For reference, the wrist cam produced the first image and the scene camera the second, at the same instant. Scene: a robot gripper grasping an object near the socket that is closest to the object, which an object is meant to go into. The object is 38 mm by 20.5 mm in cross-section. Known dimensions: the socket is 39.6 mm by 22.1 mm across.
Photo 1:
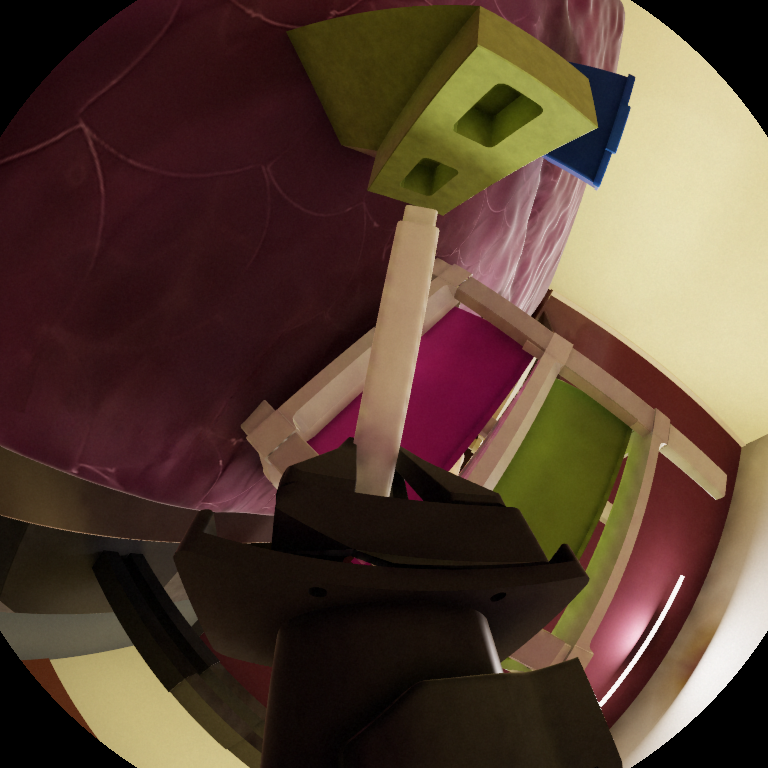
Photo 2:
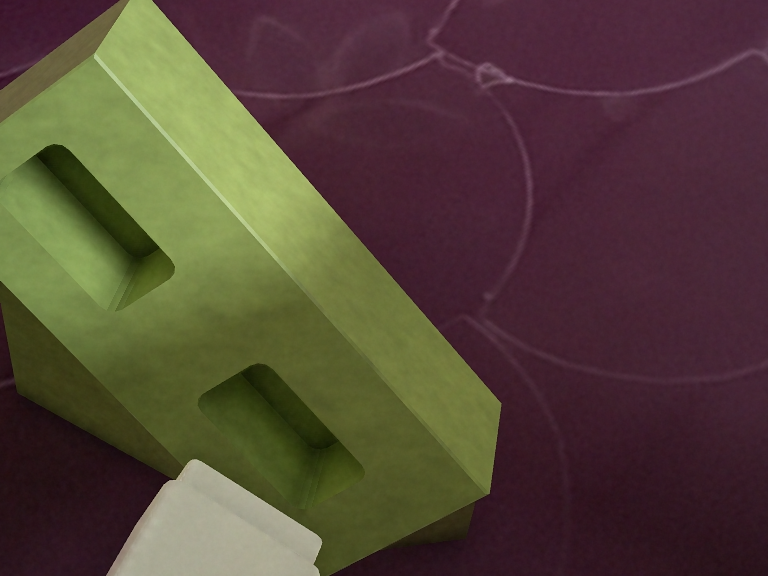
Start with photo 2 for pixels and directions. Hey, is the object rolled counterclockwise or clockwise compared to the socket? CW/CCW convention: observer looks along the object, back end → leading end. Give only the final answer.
Counterclockwise
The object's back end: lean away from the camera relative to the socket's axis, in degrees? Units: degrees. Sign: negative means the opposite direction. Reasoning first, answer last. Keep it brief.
If it were straight, the object would be seen about 43° from end-on
It's seen about 41° from end-on
Its back end leans 43 - 41 = 2° towards the camera, so its leading end points away from the camera
Answer: -2
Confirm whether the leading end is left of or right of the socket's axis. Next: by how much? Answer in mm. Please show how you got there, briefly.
Leading end at (242, 521), socket at (281, 438)
Gap along the axis ≈ 32.2 mm
Pushed straight in, it lands at (270, 430)
Its miss has a component of 12.7 px left
Scale that way ≈ 4.32 px/mm
Offset = 12.7 / 4.32 = 2.9 mm
Answer: 2.9 mm left
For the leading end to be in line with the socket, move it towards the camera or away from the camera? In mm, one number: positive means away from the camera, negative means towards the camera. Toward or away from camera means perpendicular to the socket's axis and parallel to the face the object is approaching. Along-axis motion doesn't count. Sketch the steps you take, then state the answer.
Photo 2: leading end at (242, 521), socket at (281, 438)
Photo 1: leading end at (419, 223), socket at (427, 178)
Let g be the gap along the axis, d the offset away from photo 2's camera, and s the offset to the right in photo 2
s ≈ -3.0 mm
In photo 2 it looks 19.5 mm out along the axis: 0.64 g + 0.77 d = 19.5
In photo 1 it looks 0.3 mm across the axis (right is positive): -0.96 d + 0.28 s = 0.3
Solving: g = 31.9 mm, d = -1.2 mm
Answer: 1.2
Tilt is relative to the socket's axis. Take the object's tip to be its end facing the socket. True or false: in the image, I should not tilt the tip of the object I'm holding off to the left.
False
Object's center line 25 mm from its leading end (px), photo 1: (412, 263)
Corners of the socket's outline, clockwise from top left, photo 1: (423, 156), (461, 171), (429, 197), (397, 185)
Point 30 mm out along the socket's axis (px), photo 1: (419, 222)
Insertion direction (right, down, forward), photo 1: [0.18, -0.98, -0.10]
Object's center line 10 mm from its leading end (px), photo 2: (227, 550)
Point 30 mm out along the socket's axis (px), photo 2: (255, 523)
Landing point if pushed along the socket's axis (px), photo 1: (428, 176)
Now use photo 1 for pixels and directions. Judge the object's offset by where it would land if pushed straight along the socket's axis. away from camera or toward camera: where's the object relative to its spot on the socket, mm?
toward camera, 3.2 mm
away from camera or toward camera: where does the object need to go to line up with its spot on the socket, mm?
away from camera, 3.2 mm
